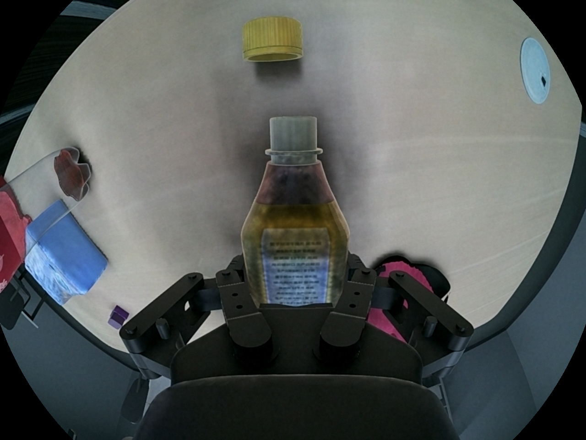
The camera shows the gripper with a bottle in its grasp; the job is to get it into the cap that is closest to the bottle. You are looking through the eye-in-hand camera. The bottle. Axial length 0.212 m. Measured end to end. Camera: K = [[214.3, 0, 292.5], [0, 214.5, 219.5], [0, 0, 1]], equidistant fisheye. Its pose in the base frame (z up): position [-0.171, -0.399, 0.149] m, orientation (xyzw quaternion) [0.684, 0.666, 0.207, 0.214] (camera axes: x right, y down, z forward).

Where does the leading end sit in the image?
(293, 117)
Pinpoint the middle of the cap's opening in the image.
(273, 57)
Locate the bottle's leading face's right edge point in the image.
(316, 117)
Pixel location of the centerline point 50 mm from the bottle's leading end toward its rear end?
(294, 202)
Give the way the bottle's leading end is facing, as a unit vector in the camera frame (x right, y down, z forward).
[-0.02, -0.91, -0.41]
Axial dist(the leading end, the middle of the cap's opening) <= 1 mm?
no
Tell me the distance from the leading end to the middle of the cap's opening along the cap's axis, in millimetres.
34.2 mm
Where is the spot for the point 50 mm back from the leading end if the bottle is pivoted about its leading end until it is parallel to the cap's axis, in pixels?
(295, 196)
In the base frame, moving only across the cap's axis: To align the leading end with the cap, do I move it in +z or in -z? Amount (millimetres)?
Can't tell exactly from this view: somewhere between 1.0 mm -z and 13.0 mm +z. A closer look or another angle would help.
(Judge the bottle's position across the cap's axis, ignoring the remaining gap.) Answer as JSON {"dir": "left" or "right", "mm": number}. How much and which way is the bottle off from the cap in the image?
{"dir": "right", "mm": 9.4}
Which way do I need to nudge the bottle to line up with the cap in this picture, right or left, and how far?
Left, 9.4 mm
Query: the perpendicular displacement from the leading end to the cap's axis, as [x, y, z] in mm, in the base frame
[0.0, -9.3, 2.6]
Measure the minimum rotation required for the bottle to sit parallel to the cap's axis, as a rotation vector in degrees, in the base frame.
[0, 11, 0]
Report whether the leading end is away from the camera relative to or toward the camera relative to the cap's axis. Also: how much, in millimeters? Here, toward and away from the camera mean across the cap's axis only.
Can't tell exactly from this view: somewhere between 5.0 mm toward and 10.0 mm away. A closer look or another angle would help.
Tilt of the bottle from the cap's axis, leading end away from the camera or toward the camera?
away
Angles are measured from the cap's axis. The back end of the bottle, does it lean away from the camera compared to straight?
No
